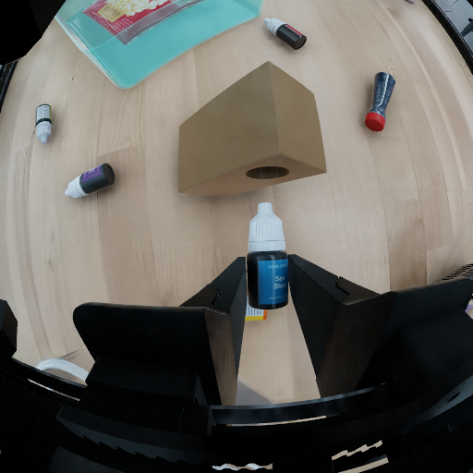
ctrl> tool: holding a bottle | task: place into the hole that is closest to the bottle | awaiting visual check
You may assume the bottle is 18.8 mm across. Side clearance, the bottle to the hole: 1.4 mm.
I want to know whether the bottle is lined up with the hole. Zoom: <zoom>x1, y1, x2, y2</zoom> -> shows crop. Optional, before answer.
<zoom>180, 120, 390, 330</zoom>
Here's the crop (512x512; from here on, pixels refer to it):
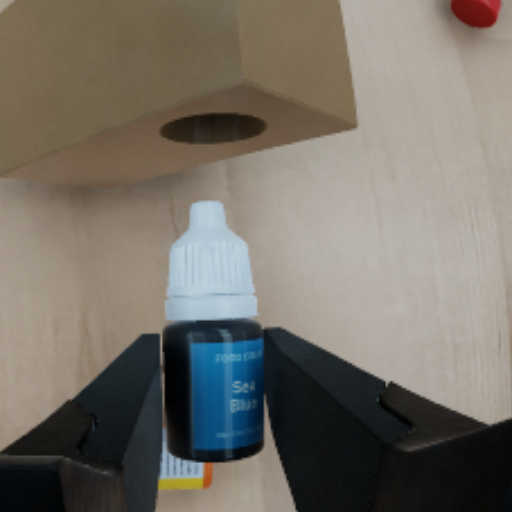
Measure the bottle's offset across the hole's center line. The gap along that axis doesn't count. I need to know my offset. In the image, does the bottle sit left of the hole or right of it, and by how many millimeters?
Left of it, 2 mm
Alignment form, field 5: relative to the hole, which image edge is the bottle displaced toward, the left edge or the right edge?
Left edge
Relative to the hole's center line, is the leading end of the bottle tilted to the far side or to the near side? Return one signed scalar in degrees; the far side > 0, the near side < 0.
0
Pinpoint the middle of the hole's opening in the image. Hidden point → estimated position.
(213, 129)
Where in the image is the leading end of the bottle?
(206, 202)
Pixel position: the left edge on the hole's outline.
(159, 133)
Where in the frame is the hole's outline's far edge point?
(213, 143)
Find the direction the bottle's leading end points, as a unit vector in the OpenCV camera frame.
[-0.04, -1.00, 0.02]
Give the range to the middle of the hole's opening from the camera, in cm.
11.5 cm
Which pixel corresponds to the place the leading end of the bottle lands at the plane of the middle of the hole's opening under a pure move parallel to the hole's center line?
(201, 125)
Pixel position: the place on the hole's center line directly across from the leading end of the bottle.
(217, 205)
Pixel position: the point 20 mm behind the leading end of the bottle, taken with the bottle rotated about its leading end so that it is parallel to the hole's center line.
(211, 309)
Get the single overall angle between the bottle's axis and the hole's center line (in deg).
0
